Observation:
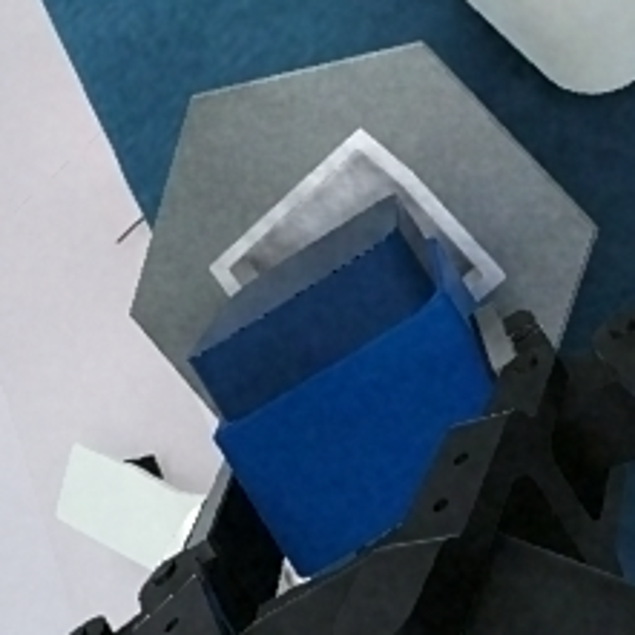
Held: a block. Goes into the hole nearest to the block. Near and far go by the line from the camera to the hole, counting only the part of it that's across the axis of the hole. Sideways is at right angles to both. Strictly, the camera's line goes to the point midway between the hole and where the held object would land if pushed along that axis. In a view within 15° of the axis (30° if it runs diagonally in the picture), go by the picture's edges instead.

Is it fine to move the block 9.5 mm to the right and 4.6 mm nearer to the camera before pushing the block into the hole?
Not yet. That move goes the wrong way. Swing the block's back end 4.2 deg to the left and 2.8 deg further from the camera, pivoting on its leading end. Roll it 10.2 deg anticlockwise, as seen from its back end. Move the block 9.5 mm to the left and 4.6 mm nearer to the camera. Then slide it straight in.
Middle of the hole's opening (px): [350, 274]
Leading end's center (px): [363, 316]
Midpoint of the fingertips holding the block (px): [379, 415]
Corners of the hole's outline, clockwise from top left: [222, 272], [364, 143], [485, 276], [336, 403]
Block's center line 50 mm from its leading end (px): [354, 384]
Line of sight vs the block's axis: 18.7 deg

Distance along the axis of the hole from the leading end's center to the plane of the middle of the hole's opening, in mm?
Can't tell exactly at this size: probably 0 to 22 mm. A closer look would settle it.
